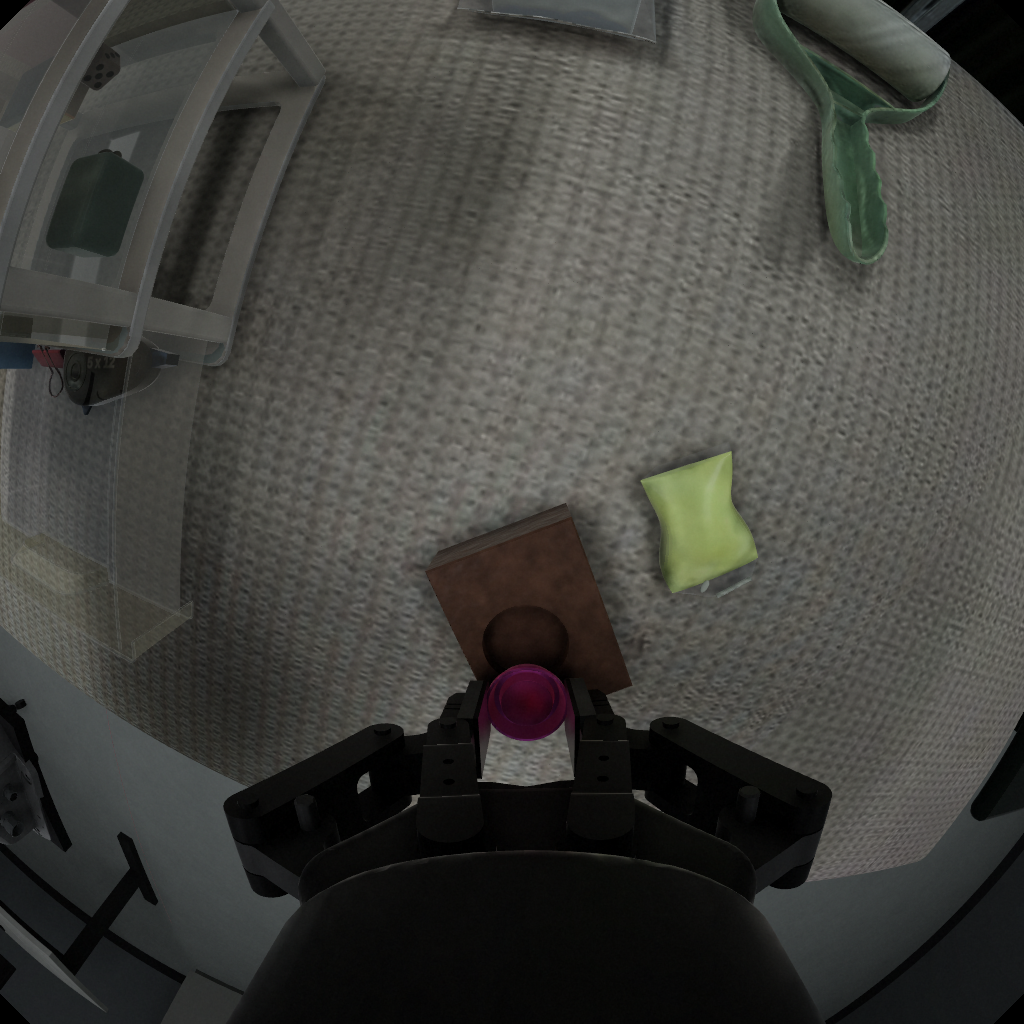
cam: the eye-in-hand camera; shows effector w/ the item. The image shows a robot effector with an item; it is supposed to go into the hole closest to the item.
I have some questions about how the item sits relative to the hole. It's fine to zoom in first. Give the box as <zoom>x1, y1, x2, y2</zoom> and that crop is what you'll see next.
<zoom>380, 510, 640, 770</zoom>
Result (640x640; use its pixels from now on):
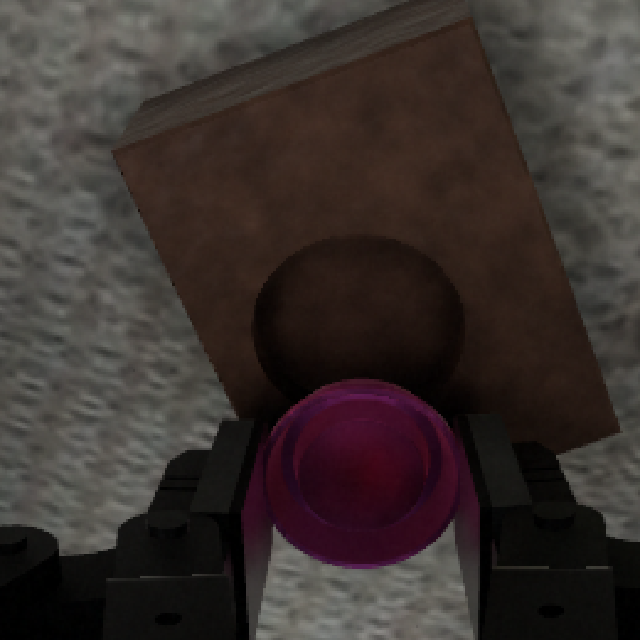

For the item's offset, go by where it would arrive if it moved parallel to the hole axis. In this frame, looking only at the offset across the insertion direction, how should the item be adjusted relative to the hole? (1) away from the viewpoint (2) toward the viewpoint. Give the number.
2

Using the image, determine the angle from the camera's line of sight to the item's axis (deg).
24

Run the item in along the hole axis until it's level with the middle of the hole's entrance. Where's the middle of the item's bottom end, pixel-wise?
(361, 430)

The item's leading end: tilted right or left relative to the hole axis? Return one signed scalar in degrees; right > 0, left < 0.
-1

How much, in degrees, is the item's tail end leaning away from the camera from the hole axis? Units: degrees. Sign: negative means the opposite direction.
-9

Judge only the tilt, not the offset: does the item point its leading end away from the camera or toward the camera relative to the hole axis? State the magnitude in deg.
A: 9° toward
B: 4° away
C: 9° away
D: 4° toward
C

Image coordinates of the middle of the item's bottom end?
(361, 452)

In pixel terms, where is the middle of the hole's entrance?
(358, 332)

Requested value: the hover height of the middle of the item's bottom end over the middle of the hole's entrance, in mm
6.8

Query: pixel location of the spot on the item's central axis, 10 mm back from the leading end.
(361, 480)

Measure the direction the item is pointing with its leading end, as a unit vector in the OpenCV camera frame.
[0.03, -0.04, 1.00]

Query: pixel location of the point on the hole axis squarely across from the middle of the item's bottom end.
(358, 352)
